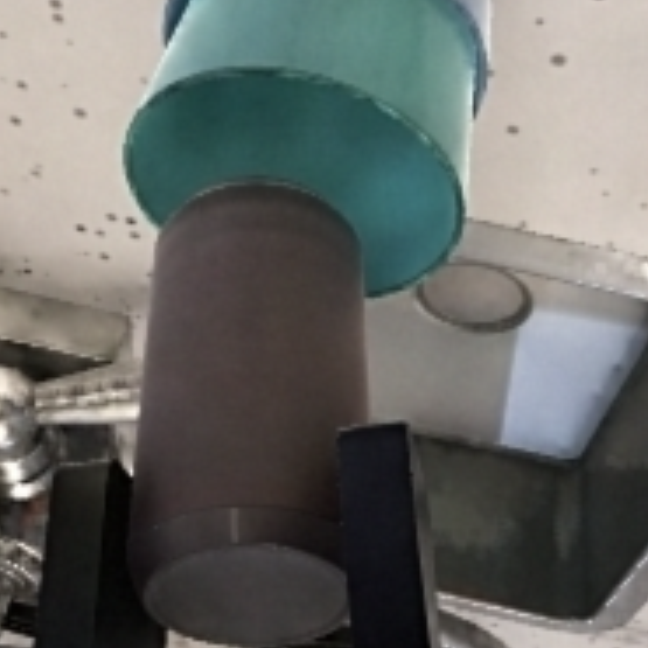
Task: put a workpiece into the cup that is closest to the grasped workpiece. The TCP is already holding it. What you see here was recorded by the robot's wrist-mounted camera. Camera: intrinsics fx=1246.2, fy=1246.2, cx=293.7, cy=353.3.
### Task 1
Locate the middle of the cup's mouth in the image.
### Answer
[291, 196]
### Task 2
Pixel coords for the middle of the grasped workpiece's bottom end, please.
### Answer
[258, 240]
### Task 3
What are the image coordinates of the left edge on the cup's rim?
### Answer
[130, 150]
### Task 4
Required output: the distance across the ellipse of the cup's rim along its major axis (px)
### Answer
332 px
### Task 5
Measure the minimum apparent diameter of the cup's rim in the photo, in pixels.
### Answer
205 px
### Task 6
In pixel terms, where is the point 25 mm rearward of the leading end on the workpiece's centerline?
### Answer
[255, 387]
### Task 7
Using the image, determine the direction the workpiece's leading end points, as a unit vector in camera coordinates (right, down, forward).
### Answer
[0.00, -0.78, 0.63]
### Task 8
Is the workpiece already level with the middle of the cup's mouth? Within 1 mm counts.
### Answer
no
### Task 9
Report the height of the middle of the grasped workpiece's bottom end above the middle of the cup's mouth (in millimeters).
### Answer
7.9 mm
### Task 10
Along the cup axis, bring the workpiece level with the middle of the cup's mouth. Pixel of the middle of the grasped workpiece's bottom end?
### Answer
[271, 196]
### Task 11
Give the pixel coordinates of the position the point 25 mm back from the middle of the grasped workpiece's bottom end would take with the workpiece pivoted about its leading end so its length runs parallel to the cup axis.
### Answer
[214, 397]
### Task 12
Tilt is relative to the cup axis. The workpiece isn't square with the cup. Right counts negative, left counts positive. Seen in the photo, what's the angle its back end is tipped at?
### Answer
-10.6°
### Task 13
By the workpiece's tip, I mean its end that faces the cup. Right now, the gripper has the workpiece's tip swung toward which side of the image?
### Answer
Left
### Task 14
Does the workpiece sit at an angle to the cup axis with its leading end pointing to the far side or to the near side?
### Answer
far side
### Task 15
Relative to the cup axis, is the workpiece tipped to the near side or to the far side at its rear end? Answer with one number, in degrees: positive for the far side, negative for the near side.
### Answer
-9.1
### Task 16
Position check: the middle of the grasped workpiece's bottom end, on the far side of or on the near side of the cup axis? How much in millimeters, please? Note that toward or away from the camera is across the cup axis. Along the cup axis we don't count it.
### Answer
far side, 1.2 mm
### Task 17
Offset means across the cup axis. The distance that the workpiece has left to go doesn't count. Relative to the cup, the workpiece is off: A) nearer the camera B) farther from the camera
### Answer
B
